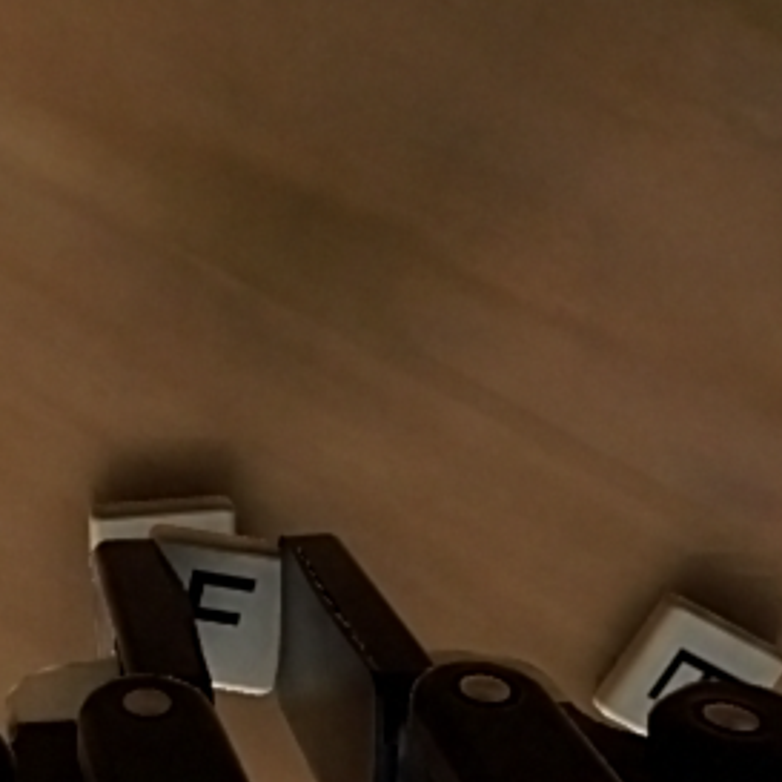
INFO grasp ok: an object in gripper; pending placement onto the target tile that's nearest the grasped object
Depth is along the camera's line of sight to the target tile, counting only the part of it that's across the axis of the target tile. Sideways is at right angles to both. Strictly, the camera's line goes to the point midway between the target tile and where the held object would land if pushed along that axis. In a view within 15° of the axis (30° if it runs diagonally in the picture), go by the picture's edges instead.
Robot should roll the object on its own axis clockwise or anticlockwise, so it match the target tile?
anticlockwise
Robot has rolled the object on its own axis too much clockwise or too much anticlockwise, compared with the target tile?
clockwise
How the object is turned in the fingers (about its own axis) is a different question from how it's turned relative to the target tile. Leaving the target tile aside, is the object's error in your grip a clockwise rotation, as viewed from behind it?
Yes
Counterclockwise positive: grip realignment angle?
+12°
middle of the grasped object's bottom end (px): (208, 601)
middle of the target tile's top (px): (166, 576)
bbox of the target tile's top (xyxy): [90, 502, 240, 649]
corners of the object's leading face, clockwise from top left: (150, 518), (302, 543), (264, 682), (116, 659)
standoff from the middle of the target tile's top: 0.0121 m
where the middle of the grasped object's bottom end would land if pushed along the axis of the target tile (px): (190, 563)
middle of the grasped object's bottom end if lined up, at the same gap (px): (182, 616)
